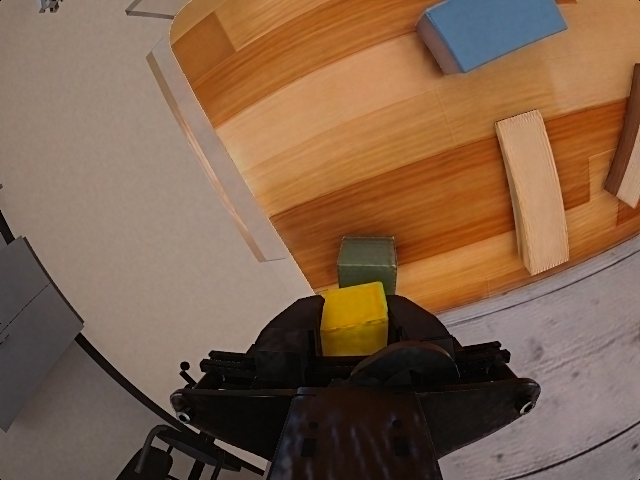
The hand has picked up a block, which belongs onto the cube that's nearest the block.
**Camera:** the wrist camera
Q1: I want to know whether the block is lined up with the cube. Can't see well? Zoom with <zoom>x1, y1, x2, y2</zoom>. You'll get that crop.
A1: <zoom>280, 230, 440, 390</zoom>
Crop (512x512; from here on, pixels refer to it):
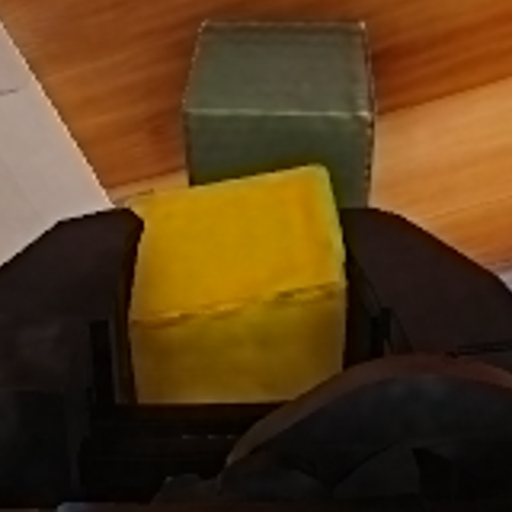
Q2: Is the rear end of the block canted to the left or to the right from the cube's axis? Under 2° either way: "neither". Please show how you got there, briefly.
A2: Leading end at [242, 258]
20 mm back along its center line: [246, 348]
If it were straight, that would be at [230, 364]
The difference has a component of 14.5 px to the right
At about 7.63 px/mm, that's 14.5 / 7.63 = 1.9 mm
Its rear end leans asin(1.9 / 20) = 5° that way, so its leading end points to the left
Answer: right
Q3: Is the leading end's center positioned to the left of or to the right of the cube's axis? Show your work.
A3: Leading end at [242, 258], cube at [278, 187]
Gap along the axis ≈ 16.0 mm
Pushed straight on, it lands at [249, 189]
Its miss has a component of 29.0 px to the left
Scale that way ≈ 6.16 px/mm
Offset = 29.0 / 6.16 = 4.7 mm
Answer: left
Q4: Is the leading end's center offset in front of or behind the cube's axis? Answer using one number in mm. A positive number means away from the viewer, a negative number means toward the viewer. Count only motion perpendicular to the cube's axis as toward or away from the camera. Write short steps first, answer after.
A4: Leading end at [242, 258], cube at [278, 187]
Gap along the axis ≈ 16.0 mm
Pushed straight on, it lands at [249, 189]
Its miss has a component of 4.0 px away from the viewer
Scale that way ≈ 4.67 px/mm
Offset = 4.0 / 4.67 = 0.9 mm
Answer: 0.9
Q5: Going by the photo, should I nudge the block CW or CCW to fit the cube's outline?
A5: Nudge it 9° CW.
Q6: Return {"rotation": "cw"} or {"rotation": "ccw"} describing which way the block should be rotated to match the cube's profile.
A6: {"rotation": "cw"}
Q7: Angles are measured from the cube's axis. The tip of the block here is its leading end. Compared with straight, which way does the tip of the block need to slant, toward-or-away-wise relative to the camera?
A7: Toward the camera
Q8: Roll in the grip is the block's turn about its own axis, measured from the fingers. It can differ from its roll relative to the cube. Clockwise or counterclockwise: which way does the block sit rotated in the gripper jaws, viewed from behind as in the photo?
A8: Counterclockwise
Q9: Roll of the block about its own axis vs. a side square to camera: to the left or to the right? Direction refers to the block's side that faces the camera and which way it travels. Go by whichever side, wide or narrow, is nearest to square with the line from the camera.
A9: left
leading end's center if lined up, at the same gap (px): [274, 257]
